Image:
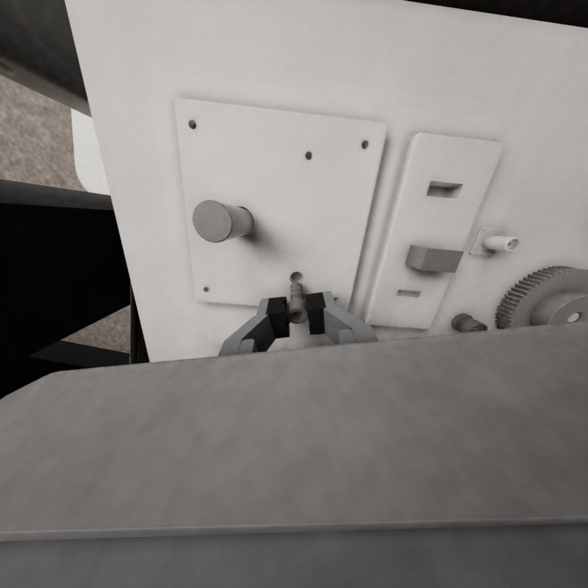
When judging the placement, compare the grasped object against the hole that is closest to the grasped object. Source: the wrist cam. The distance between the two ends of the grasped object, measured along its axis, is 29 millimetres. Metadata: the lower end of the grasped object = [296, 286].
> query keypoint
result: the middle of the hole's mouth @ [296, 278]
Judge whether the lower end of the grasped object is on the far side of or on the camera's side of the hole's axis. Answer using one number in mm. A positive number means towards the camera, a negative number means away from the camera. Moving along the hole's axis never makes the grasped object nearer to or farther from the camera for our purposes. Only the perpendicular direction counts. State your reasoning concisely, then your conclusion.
Leading end at [296, 286], hole at [296, 278]
Gap along the axis ≈ 2.5 mm
Pushed straight in, it lands at [296, 285]
Its miss has a component of 7.2 px away from the camera
Scale that way ≈ 1.4 px/mm
Offset = 7.2 / 1.4 = 5.1 mm
Answer: -5.1

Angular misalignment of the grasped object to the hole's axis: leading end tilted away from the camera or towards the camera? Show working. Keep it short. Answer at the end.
If it were straight, the grasped object would be seen about 19° from end-on
It's seen about 35° from end-on
Its back end leans 35 - 19 = 16° away from the camera, so its leading end points towards the camera
Answer: Towards
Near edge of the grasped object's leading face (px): [296, 281]
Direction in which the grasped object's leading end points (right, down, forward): [-0.01, -0.60, 0.80]
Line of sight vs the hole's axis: 16°
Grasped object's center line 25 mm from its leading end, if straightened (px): [297, 301]
